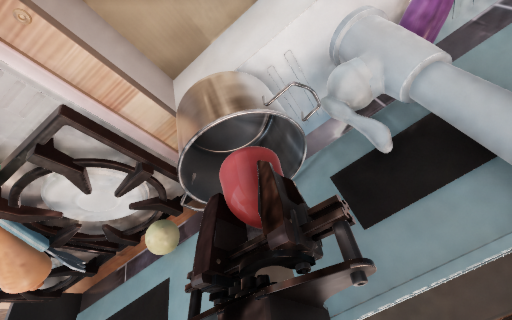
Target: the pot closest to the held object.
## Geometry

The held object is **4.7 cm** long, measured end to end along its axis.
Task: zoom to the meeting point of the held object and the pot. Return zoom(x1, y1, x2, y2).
zoom(150, 0, 380, 230)
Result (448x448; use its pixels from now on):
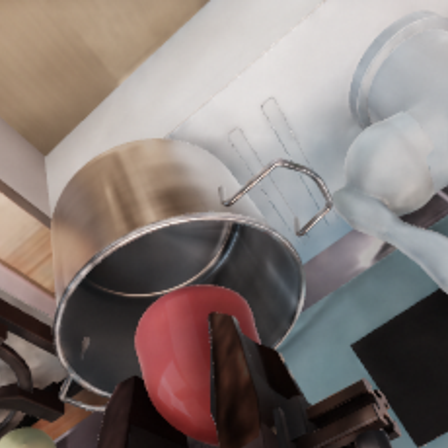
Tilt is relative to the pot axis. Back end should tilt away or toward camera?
toward
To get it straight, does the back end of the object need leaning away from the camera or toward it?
Toward the camera
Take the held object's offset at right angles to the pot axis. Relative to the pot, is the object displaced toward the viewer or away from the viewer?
Toward the viewer
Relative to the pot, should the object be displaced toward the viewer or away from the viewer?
Away from the viewer
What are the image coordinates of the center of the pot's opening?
(188, 326)
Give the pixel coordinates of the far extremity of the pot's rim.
(212, 388)
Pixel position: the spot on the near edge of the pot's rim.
(151, 232)
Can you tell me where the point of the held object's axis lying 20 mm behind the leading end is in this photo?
(205, 369)
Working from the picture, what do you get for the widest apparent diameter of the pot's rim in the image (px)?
249 px
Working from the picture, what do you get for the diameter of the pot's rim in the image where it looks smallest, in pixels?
166 px
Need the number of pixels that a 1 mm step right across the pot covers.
2.8
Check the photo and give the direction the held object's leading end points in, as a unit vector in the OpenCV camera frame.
[-0.30, -0.73, 0.62]
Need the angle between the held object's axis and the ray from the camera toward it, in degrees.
52.6°
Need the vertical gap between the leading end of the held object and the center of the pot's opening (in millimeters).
2.5 mm
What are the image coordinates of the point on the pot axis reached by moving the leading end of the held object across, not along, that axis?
(190, 331)
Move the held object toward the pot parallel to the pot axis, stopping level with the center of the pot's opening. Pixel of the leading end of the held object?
(186, 318)
